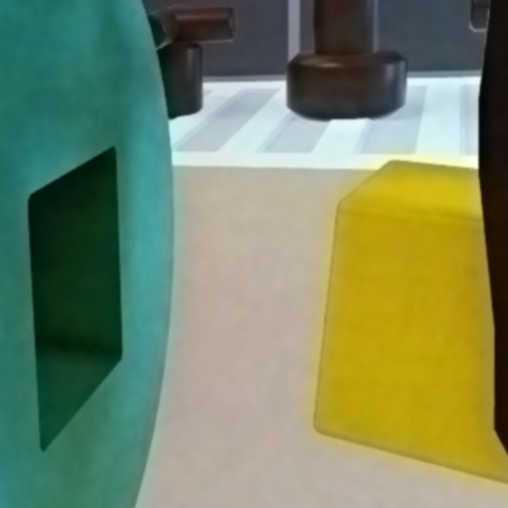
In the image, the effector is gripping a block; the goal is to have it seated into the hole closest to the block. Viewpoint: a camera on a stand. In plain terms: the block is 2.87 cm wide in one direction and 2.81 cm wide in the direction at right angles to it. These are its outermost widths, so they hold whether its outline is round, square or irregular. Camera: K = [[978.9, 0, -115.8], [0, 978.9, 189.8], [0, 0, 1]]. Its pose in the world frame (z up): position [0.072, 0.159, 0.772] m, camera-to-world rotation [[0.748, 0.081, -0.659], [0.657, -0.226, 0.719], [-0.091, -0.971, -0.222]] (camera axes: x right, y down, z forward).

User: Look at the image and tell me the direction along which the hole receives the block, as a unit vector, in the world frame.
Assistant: [-0.98, -0.19, 0.00]
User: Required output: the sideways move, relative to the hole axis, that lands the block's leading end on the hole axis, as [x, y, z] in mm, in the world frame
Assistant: [0.6, -3.2, -2.1]
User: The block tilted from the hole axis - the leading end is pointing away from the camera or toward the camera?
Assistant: Away
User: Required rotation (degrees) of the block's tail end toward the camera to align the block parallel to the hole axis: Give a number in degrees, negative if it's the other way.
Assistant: -4
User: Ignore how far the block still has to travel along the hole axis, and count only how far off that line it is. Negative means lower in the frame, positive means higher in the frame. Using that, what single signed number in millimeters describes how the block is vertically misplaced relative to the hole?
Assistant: +3.1 mm
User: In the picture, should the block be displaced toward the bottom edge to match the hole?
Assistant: Yes
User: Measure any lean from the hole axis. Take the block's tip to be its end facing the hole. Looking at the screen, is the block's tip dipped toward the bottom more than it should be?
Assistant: No
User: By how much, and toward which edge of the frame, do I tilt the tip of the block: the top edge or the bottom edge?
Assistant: 6° toward the bottom edge
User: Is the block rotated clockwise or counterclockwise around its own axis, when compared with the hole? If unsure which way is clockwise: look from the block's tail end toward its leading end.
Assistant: Clockwise
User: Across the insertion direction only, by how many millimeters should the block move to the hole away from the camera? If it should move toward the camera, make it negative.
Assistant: -2.4 mm
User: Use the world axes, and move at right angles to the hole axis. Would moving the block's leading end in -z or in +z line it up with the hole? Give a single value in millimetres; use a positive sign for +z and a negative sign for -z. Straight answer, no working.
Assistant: -2.1
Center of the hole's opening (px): (81, 287)
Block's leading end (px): (350, 286)
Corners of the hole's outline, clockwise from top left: (27, 196), (115, 144), (122, 357), (40, 455)
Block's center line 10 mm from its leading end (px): (442, 303)
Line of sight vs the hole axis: 71 degrees
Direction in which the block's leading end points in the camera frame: [-0.80, -0.14, 0.58]
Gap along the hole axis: 33.5 mm
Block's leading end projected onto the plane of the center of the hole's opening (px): (88, 266)
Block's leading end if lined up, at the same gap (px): (347, 311)
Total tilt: 8 degrees
